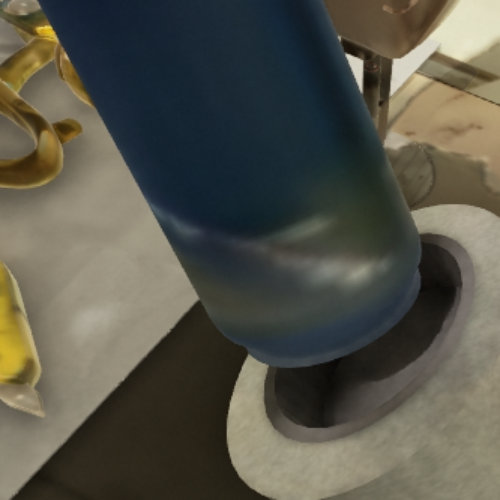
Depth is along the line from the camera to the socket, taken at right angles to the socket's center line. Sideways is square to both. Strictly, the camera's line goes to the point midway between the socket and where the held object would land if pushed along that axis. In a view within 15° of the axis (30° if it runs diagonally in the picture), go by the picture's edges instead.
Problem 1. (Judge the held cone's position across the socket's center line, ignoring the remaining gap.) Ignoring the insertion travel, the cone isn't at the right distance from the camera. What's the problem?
It's too far from the camera.

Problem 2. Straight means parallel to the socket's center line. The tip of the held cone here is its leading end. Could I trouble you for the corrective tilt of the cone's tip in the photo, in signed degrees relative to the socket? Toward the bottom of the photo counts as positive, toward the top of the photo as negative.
-17.1°

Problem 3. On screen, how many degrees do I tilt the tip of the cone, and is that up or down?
17.1°, up

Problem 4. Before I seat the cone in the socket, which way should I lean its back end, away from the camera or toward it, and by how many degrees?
Away from the camera, by 3.2 degrees.
